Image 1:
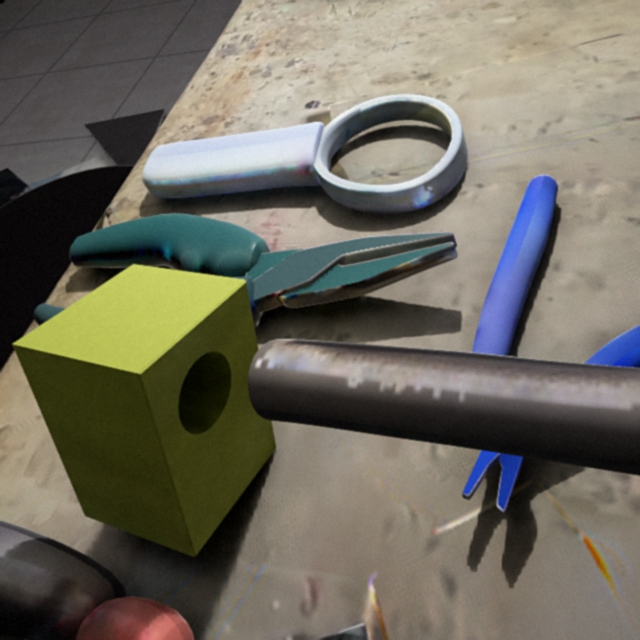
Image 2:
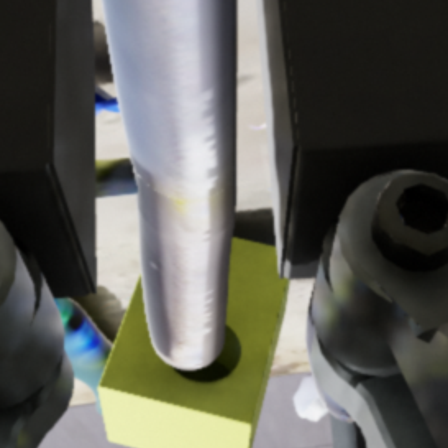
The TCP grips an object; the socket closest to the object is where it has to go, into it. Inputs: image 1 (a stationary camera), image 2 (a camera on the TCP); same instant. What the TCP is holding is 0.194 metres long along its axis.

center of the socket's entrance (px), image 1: [206, 393]
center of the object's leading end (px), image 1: [272, 379]
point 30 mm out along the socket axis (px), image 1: [322, 420]
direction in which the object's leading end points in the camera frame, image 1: [-0.86, -0.03, 0.51]
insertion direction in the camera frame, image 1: [-0.90, -0.14, 0.42]
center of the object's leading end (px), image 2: [188, 335]
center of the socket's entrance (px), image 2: [203, 348]
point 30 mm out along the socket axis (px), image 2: [204, 290]
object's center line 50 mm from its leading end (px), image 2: [183, 251]
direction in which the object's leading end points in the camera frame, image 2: [-0.04, 0.48, 0.88]
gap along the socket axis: 17 mm
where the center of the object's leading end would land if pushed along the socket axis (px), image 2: [188, 367]
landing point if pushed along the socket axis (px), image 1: [206, 365]
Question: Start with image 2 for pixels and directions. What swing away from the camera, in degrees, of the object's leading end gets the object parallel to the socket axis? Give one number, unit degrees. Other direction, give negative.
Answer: -9
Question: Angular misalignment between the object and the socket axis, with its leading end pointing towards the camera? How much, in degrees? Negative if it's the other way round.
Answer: -9
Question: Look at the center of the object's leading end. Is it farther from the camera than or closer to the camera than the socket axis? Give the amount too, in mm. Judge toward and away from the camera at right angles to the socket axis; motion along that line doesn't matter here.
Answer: closer, 6 mm
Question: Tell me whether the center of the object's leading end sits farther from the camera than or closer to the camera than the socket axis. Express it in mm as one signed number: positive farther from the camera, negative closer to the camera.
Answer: -6
